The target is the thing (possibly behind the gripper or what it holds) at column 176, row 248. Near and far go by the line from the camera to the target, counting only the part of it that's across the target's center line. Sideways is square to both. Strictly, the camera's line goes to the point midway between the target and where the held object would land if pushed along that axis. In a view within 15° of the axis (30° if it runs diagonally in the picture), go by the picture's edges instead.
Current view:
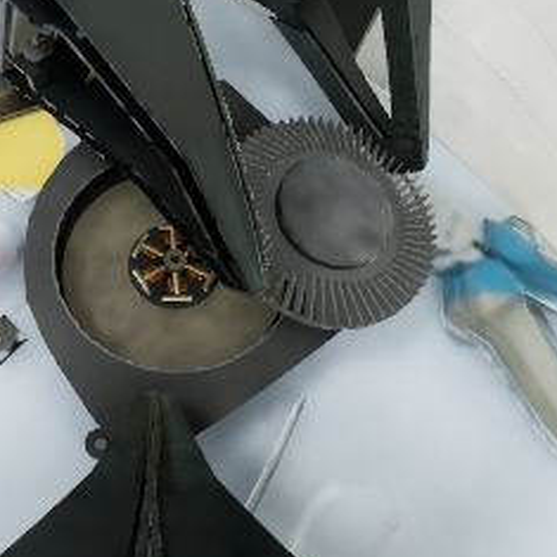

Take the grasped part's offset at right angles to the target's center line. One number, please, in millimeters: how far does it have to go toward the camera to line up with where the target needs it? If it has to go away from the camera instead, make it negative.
+22.0 mm

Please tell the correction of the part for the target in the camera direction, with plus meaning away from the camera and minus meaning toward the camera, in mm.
-22.0 mm

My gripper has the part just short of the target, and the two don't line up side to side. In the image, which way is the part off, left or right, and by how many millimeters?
Right, 33.1 mm
